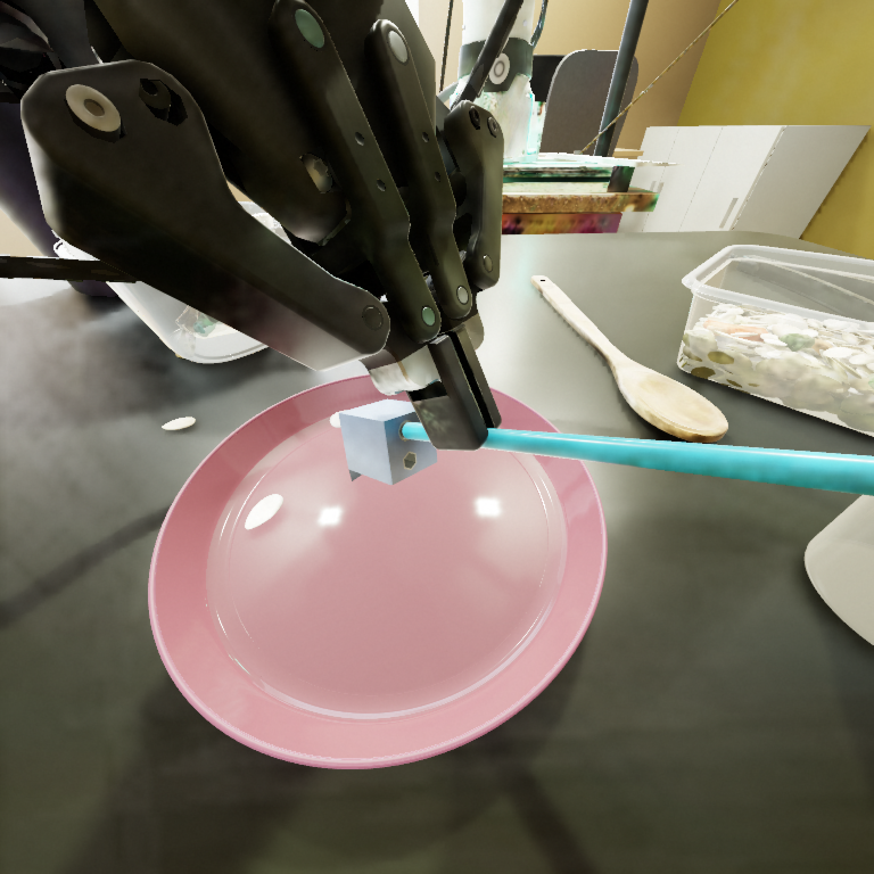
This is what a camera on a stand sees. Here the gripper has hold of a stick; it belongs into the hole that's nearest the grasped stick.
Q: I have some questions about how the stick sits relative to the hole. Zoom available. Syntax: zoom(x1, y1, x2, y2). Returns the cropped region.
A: zoom(330, 390, 450, 510)
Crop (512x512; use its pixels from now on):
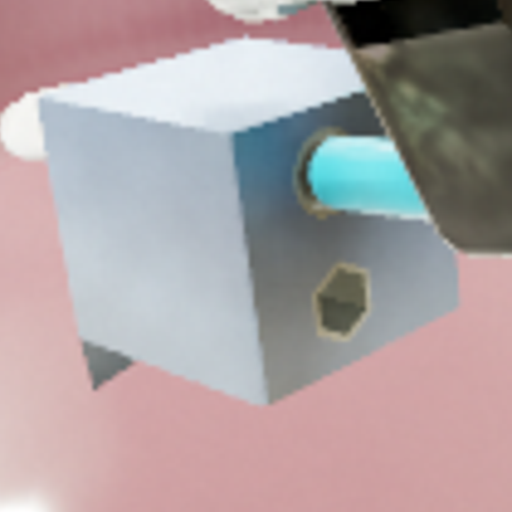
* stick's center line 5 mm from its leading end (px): x=367, y=175
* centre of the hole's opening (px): x=327, y=172
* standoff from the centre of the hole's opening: 3.7 mm
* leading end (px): x=332, y=172
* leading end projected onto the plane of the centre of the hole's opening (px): x=306, y=166

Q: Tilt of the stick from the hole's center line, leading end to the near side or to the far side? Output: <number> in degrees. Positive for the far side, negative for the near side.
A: +1

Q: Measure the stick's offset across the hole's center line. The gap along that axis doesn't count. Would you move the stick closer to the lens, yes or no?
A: No

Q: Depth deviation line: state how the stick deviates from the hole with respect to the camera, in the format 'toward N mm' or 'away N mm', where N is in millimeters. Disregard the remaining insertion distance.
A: toward 3.0 mm
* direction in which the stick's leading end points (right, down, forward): [-0.75, -0.08, 0.66]
